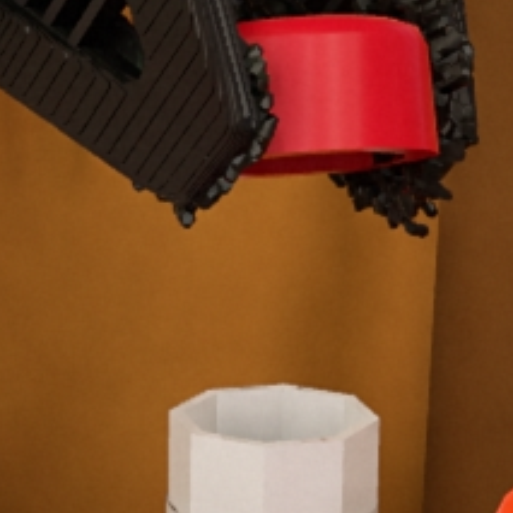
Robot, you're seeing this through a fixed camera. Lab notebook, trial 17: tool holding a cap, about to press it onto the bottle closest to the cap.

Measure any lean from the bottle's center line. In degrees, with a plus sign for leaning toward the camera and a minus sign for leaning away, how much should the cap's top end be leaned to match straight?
+18°

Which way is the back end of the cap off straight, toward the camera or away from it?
Away from the camera, by 18°.

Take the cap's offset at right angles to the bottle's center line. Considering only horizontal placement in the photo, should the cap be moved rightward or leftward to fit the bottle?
It should be moved leftward.

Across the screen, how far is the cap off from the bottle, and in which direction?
3.1 mm to the right

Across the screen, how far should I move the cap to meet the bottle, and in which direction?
3.1 mm to the left

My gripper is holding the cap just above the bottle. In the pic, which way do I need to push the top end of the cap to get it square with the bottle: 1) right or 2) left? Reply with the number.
1

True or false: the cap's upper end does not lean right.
true

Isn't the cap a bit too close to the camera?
Yes

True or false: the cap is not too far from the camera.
True

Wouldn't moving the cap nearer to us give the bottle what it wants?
No
